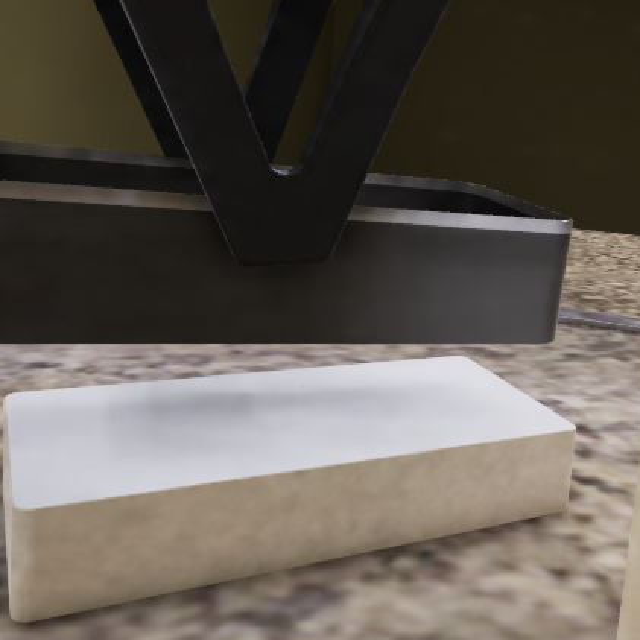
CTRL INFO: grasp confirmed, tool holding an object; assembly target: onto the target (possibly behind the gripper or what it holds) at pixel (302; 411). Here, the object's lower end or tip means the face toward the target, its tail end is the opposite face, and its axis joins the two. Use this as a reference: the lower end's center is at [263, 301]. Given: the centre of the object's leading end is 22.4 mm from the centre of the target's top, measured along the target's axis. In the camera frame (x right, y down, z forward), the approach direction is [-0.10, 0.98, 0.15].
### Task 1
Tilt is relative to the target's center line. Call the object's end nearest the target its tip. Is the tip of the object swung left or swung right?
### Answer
It's swung left.
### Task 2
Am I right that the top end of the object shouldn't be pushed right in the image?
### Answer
Yes
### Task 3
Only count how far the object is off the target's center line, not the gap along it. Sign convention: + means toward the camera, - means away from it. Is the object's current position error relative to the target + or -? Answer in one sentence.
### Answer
The error is +.
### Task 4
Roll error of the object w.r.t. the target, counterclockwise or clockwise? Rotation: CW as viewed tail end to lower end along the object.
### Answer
clockwise
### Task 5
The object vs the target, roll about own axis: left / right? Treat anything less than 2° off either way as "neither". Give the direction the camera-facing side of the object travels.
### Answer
left
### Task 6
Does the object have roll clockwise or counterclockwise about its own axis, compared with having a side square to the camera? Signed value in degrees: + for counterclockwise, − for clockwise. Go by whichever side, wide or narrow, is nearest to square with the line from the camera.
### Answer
11
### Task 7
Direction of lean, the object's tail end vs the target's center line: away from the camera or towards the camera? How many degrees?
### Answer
1° towards
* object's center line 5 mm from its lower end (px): [265, 276]
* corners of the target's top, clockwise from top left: [1, 392], [465, 354], [584, 429], [8, 513]
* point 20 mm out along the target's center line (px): [308, 313]
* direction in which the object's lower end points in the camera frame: [-0.13, 0.98, 0.15]
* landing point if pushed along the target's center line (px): [256, 413]
